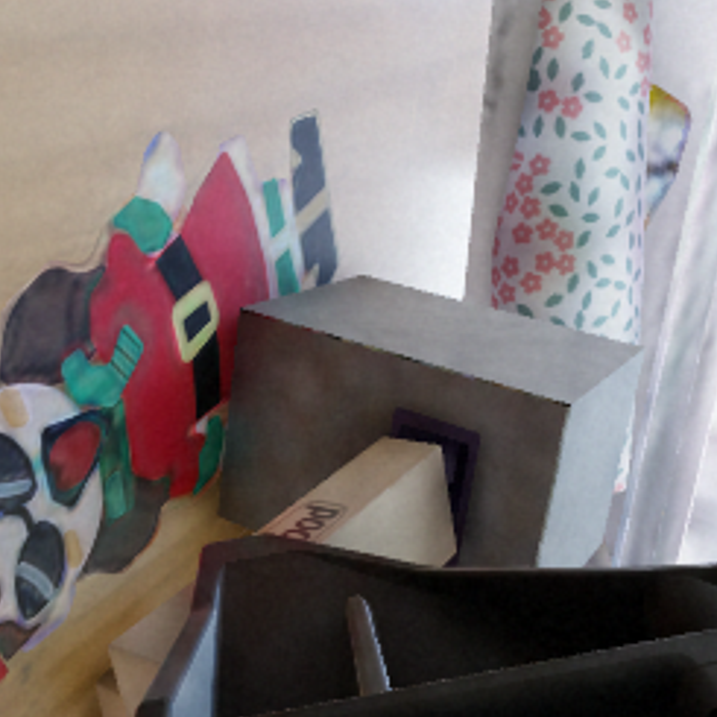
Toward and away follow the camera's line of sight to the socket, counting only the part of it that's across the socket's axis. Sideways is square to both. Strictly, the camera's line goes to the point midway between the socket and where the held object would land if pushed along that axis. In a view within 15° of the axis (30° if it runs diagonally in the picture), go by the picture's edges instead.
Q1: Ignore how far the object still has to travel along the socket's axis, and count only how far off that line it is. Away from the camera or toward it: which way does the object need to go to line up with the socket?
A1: away
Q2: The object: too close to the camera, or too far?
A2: Too close
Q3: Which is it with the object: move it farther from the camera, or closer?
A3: Move it farther from the camera, 2 mm.
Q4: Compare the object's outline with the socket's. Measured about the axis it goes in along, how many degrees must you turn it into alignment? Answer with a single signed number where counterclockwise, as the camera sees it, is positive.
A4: -12.9 degrees
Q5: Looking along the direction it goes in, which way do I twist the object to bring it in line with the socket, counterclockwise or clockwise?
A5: Twist it 12.9° clockwise.
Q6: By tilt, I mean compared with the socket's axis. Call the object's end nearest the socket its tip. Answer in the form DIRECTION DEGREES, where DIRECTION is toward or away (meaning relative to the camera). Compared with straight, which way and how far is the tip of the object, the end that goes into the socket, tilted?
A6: toward 12.2
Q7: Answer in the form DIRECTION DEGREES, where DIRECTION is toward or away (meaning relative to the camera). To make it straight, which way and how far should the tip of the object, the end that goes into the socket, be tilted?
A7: away 12.2
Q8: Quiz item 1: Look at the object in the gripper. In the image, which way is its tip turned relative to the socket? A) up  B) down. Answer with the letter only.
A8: A
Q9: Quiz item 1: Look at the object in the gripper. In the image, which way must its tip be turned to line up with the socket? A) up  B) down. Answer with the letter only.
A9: B
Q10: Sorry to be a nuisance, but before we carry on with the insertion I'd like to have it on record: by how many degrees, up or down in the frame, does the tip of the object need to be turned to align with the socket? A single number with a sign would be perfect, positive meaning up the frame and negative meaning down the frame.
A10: -3.7°
